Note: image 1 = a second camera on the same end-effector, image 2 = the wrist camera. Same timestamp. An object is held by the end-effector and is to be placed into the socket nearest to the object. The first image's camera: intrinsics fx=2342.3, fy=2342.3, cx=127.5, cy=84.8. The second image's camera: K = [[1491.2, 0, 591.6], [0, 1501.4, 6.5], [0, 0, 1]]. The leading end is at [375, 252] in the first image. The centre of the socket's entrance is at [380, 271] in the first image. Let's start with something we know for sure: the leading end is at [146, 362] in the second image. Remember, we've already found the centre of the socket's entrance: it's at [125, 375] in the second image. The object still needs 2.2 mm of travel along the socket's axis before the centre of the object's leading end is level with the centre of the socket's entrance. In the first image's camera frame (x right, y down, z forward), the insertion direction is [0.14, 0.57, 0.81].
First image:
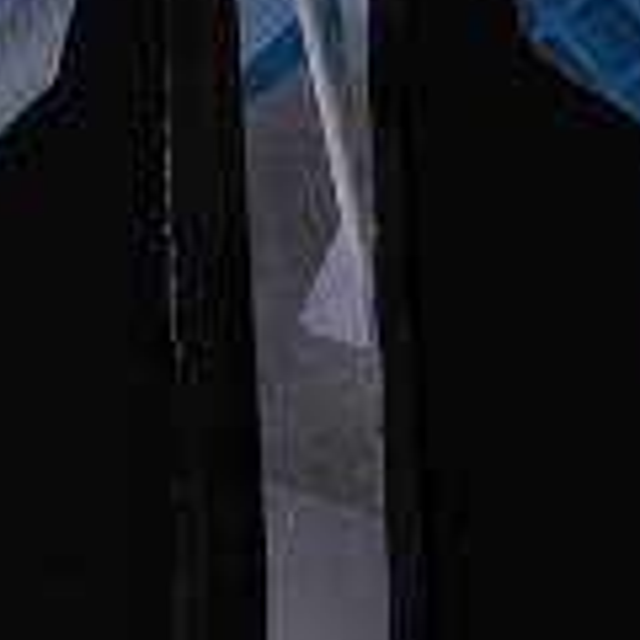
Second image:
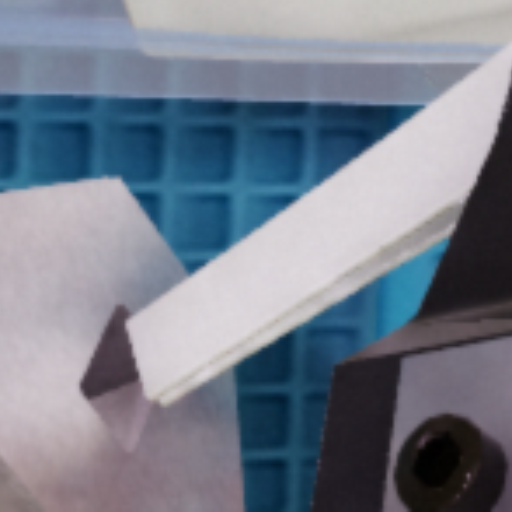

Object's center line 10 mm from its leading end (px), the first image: [358, 141]
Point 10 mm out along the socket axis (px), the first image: [371, 188]
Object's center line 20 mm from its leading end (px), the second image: [352, 228]
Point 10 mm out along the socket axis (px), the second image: [231, 332]
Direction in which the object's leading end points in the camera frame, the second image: [-0.83, 0.55, 0.08]
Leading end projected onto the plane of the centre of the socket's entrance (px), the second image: [123, 372]
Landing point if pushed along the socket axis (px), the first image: [376, 269]

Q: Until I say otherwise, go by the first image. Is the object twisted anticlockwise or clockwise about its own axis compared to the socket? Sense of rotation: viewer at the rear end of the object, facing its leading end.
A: Anticlockwise

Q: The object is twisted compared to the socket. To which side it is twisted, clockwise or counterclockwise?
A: Counterclockwise

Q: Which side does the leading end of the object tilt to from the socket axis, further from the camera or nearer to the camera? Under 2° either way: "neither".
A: Nearer

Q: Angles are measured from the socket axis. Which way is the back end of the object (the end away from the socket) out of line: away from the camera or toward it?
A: Away from the camera
